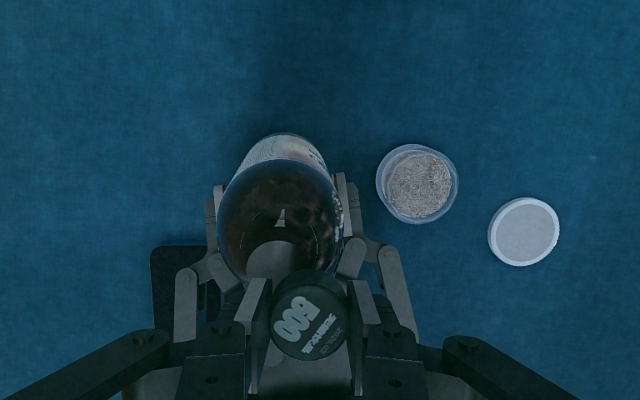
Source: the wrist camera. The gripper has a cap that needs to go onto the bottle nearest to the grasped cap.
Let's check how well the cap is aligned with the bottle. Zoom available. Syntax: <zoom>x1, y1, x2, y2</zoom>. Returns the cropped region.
<zoom>220, 180, 430, 390</zoom>
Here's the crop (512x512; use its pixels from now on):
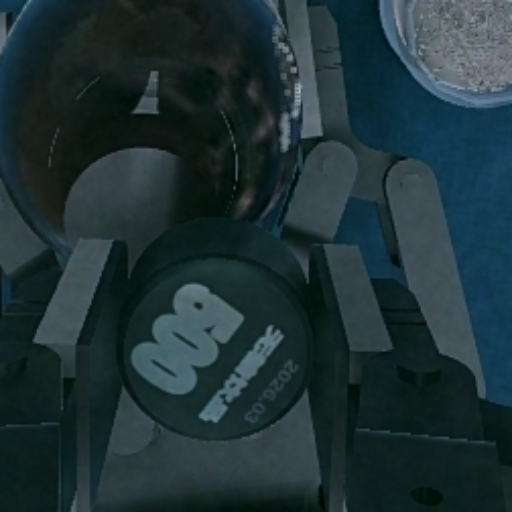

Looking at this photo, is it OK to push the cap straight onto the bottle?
No. Swing the cap's tail end 3° to the right and 3° away from the viewer, pivoting on its leading end. Shift the cap 11.6 mm to the left and 10.3 mm toward the viewer. Then guide it straight on.

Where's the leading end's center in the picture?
(217, 303)

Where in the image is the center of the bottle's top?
(141, 220)

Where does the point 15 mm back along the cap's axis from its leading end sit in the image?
(215, 350)

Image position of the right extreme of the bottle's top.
(219, 218)

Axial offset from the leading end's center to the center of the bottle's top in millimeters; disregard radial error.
8.3 mm

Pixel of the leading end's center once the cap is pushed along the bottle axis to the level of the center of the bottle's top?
(215, 278)

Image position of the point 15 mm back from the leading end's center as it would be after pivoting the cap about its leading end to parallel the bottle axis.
(222, 356)

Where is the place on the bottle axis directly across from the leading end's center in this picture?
(139, 243)
